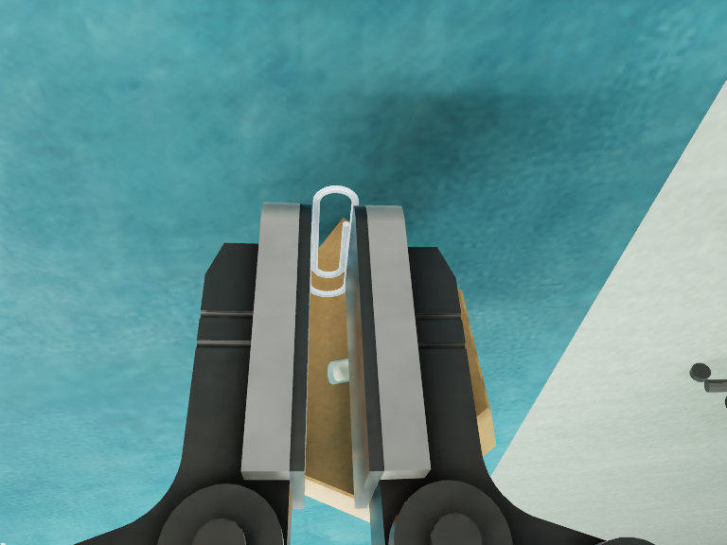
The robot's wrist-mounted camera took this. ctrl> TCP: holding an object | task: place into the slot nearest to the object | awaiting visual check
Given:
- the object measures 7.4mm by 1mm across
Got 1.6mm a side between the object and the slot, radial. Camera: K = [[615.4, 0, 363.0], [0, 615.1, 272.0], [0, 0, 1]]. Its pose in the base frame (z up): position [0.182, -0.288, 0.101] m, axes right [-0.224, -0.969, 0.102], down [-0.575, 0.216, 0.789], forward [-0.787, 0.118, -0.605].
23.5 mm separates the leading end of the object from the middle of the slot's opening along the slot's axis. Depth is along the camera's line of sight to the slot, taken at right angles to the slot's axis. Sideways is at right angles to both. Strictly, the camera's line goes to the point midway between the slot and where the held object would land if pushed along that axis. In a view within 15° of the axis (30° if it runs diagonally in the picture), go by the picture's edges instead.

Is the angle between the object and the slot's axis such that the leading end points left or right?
left

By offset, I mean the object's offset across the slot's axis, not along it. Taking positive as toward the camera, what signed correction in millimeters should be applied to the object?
+1.9 mm

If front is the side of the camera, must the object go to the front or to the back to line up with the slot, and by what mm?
To the front, 1.9 mm.
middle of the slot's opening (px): (358, 367)

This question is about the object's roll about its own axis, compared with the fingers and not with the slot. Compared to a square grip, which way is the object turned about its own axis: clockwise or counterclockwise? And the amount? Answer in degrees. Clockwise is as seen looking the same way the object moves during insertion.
clockwise, 1°
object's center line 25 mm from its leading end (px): (332, 201)
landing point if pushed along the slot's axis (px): (358, 358)
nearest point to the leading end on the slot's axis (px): (326, 305)

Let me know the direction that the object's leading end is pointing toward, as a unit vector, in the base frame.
[-0.95, 0.30, -0.07]

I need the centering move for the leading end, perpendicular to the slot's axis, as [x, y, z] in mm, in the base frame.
[0.0, 0.1, 2.0]
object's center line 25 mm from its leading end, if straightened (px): (278, 198)

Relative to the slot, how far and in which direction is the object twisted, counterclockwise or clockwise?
It's twisted 5° clockwise.

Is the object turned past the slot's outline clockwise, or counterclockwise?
clockwise
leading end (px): (326, 295)

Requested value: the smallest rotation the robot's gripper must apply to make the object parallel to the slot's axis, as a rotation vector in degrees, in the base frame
[0, 4, 17]

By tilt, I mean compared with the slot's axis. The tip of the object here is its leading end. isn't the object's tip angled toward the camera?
no

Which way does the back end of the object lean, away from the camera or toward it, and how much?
Toward the camera, 9 degrees.
